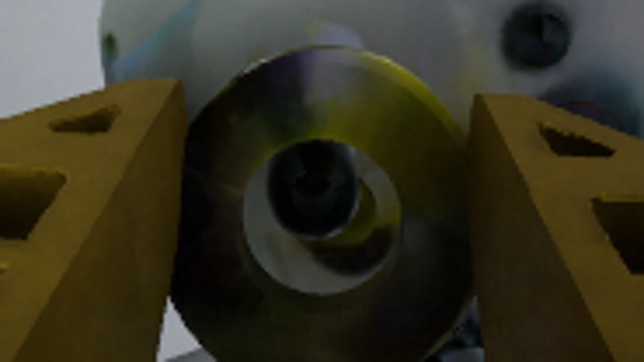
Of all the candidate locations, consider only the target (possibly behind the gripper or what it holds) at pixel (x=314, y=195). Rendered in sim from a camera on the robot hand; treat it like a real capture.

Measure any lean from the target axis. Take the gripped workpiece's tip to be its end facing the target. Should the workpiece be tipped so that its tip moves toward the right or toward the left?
Its tip should move toward the left.
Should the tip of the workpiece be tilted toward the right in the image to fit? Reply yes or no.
no
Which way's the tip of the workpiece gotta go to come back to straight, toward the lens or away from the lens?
Toward
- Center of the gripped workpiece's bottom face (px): (317, 208)
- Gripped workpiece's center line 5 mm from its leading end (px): (316, 224)
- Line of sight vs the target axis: 22.2 deg
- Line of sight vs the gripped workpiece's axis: 18.1 deg
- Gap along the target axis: 4.2 mm
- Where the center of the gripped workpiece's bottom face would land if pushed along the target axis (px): (315, 193)
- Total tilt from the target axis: 6.7 deg
